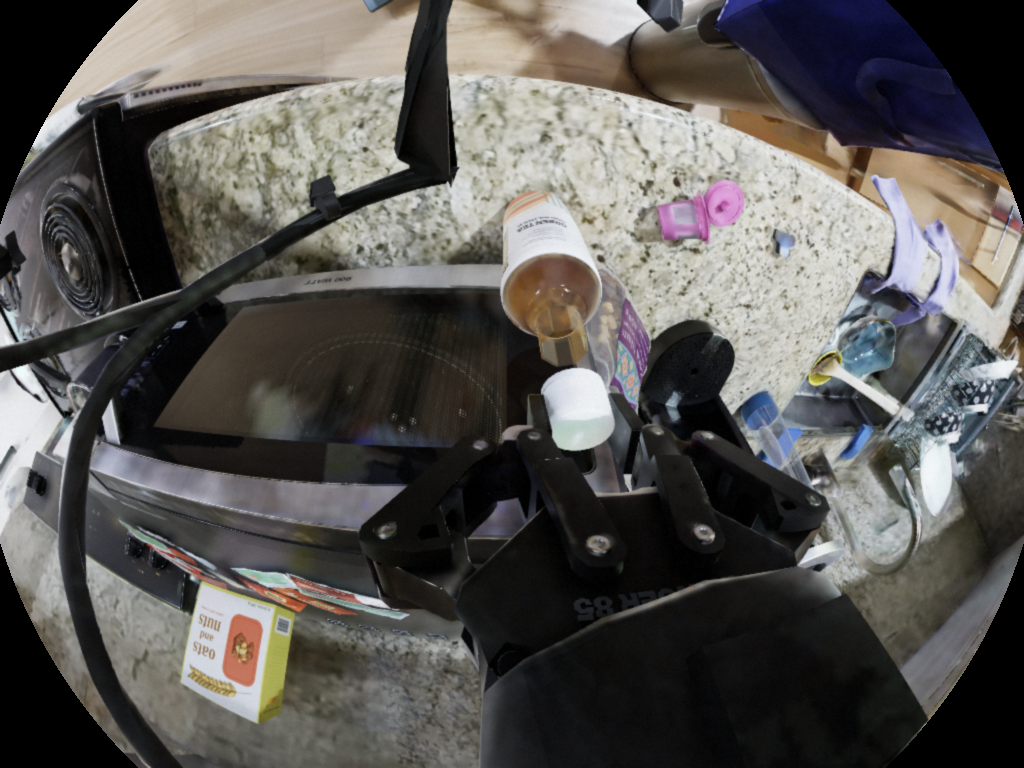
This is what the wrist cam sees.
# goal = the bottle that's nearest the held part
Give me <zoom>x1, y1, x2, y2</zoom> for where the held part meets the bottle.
<zoom>510, 300, 660, 450</zoom>
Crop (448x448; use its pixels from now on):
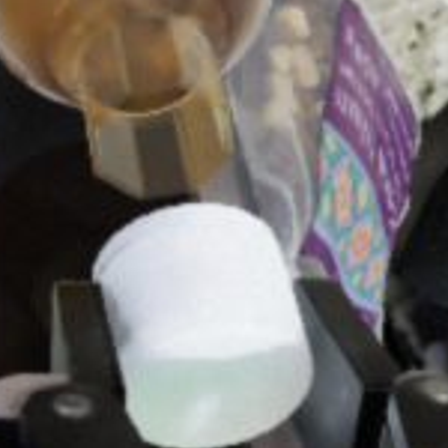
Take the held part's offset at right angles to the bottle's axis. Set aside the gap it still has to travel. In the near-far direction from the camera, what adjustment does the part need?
Move it nearer the camera.
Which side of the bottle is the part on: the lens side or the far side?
the far side
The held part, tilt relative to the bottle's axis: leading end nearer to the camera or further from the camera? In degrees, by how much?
Nearer, 3 degrees
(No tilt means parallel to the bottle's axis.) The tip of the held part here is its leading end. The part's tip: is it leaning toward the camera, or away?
toward
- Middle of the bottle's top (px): [161, 143]
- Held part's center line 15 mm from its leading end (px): [198, 346]
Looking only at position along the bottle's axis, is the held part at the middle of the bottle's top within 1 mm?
No
